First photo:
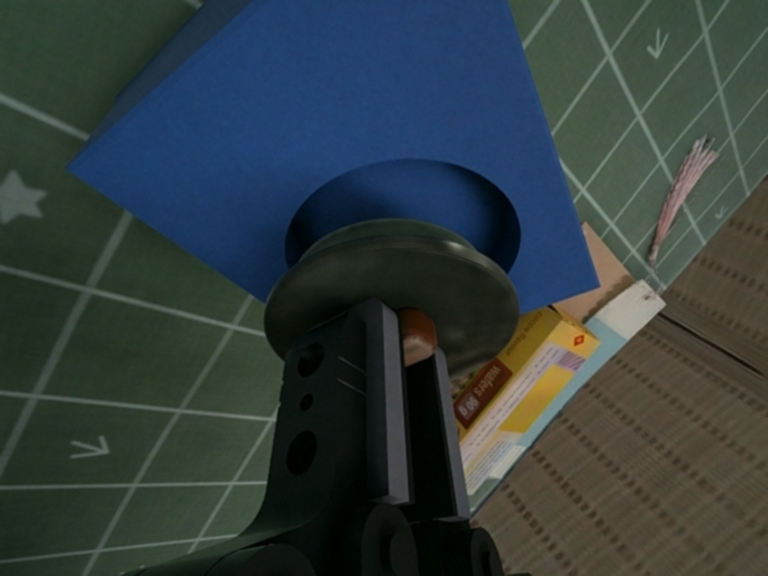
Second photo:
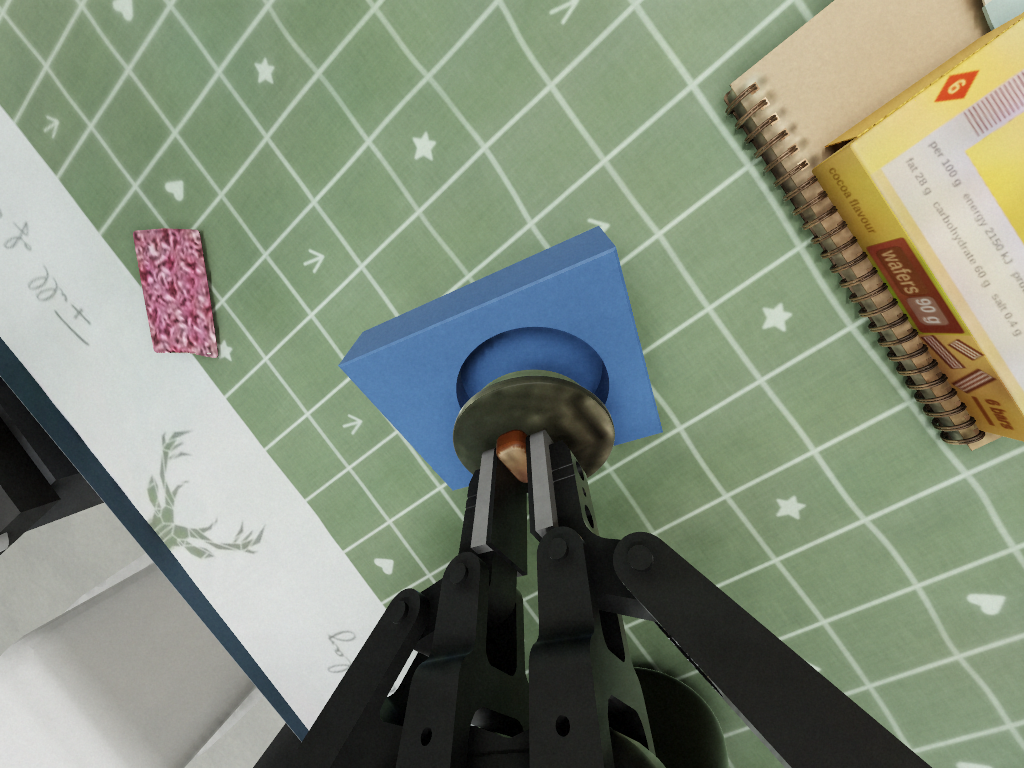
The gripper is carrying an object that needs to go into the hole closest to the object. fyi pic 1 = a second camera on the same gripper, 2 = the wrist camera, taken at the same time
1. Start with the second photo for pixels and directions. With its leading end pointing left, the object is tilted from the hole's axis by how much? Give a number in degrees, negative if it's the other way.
0
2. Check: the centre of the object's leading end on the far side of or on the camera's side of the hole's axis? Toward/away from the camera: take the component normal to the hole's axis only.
Far side
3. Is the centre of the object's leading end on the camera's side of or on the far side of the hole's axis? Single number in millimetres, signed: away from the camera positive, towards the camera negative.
4.1
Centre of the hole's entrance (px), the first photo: (402, 260)
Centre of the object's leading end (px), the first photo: (389, 290)
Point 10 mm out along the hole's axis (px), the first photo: (405, 288)
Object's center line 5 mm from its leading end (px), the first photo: (390, 305)
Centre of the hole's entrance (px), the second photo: (532, 394)
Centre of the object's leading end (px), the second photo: (532, 419)
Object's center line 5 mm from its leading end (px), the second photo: (532, 428)
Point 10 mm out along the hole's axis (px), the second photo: (533, 410)
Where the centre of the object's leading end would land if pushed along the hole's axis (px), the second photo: (531, 402)
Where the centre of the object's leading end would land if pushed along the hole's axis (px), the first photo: (387, 261)
